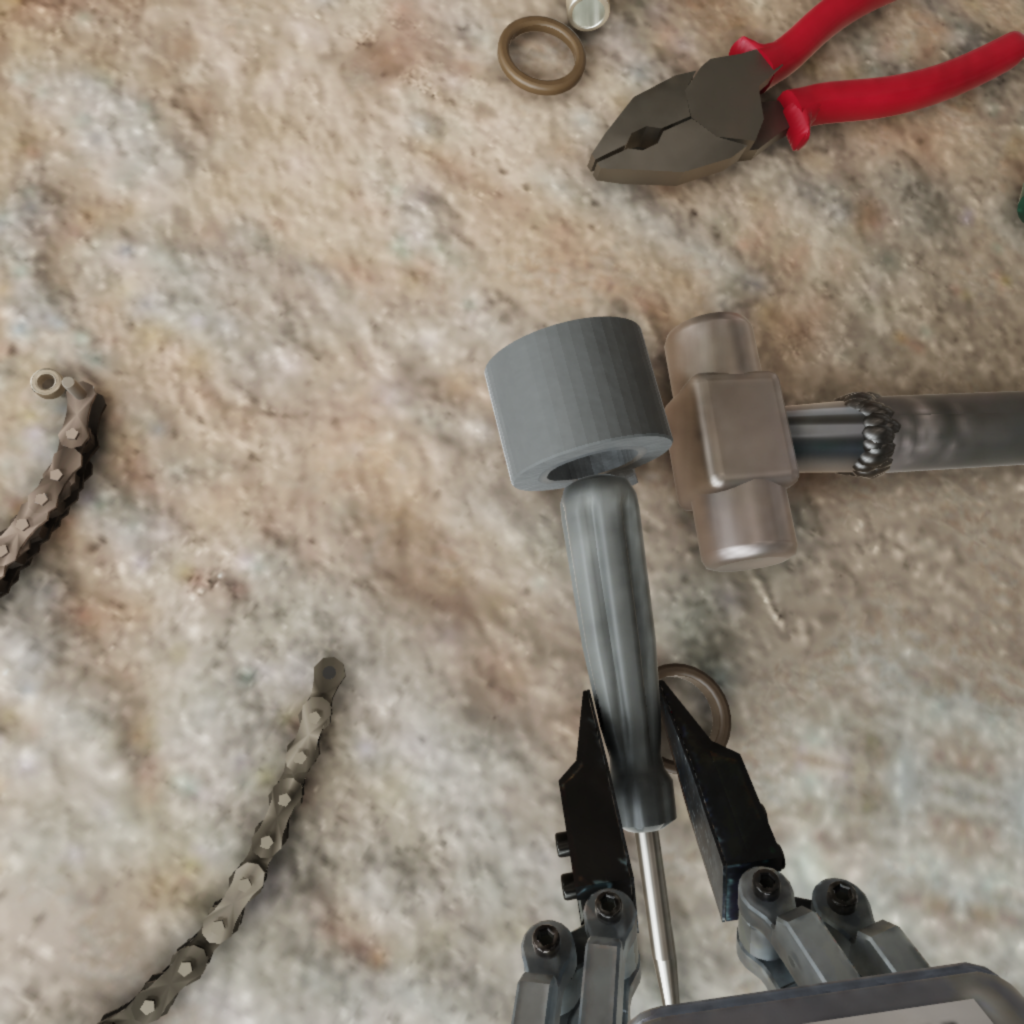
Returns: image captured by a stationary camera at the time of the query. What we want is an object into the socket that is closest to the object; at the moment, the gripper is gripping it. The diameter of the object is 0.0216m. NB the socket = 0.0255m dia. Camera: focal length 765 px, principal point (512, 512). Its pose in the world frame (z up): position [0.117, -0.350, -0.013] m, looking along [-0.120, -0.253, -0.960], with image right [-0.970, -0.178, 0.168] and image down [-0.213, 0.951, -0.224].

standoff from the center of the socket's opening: 2.7 mm
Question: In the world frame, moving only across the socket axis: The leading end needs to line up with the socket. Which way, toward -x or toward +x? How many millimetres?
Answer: 1.3 mm +x
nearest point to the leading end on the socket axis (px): (594, 475)
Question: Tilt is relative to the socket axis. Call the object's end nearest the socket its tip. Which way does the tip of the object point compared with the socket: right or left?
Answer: Right
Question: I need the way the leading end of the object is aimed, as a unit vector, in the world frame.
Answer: [0.30, -0.95, 0.02]
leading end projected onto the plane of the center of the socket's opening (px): (592, 469)
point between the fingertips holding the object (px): (621, 687)
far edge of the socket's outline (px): (594, 474)
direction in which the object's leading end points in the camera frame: [-0.12, -0.98, 0.18]
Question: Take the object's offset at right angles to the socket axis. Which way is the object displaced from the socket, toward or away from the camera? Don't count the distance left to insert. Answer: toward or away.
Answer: away
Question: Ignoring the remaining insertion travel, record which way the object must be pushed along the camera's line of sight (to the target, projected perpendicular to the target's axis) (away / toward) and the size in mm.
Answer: Toward, 4.7 mm
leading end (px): (595, 478)
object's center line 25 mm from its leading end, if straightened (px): (618, 565)
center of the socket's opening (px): (592, 465)
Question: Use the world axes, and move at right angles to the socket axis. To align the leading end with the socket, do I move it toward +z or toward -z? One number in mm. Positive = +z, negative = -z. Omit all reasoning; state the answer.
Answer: +4.5
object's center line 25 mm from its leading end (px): (608, 567)
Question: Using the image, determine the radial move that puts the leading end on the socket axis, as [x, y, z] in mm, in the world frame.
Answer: [1.3, 0.6, 4.5]
